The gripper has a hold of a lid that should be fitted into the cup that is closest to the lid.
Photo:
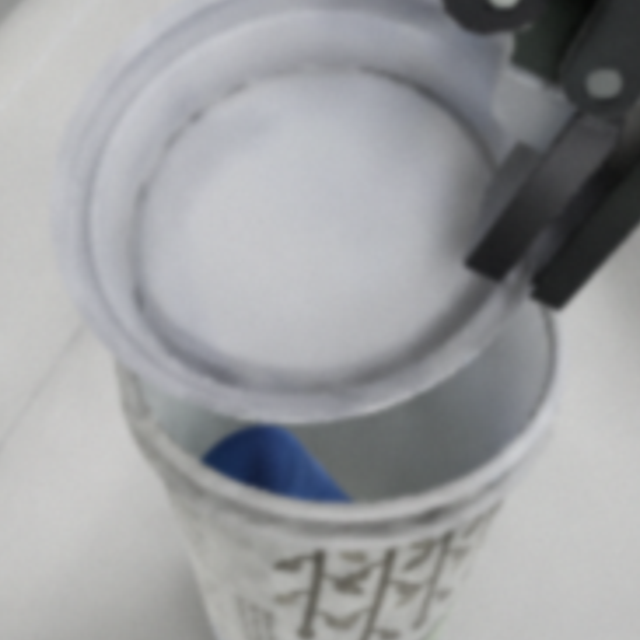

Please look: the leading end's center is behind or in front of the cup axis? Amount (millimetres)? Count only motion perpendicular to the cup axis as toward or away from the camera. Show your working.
Leading end at [311, 228], cup at [336, 327]
Gap along the axis ≈ 18.9 mm
Pushed straight in, it lands at [310, 297]
Its miss has a component of 29.7 px away from the viewer
Scale that way ≈ 3.62 px/mm
Offset = 29.7 / 3.62 = 8.2 mm
Answer: Behind, 8.2 mm
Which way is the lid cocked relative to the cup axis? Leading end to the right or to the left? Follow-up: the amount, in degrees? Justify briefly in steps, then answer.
Leading end at [311, 228]
20 mm back along its center line: [298, 174]
If it were straight, that would be at [312, 144]
The difference has a component of 12.4 px to the left
At about 5.66 px/mm, that's 12.4 / 5.66 = 2.2 mm
Its top leans asin(2.2 / 20) = 6° that way, so its leading end points to the right
Answer: Right, 6 degrees
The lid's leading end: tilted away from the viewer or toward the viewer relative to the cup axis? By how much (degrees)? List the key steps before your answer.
Leading end at [311, 228]
20 mm back along its center line: [298, 174]
If it were straight, that would be at [312, 144]
The difference has a component of 24.6 px toward the viewer
At about 3.68 px/mm, that's 24.6 / 3.68 = 6.7 mm
Its top leans asin(6.7 / 20) = 20° that way, so its leading end points away from the viewer
Answer: Away, 20 degrees
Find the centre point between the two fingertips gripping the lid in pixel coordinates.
[521, 247]
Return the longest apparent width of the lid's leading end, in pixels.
389 px
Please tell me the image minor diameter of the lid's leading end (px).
340 px
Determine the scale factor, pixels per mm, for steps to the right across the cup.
5.1
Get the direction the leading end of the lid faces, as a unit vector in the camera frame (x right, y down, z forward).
[0.20, 0.31, 0.93]
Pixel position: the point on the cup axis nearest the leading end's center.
[339, 258]
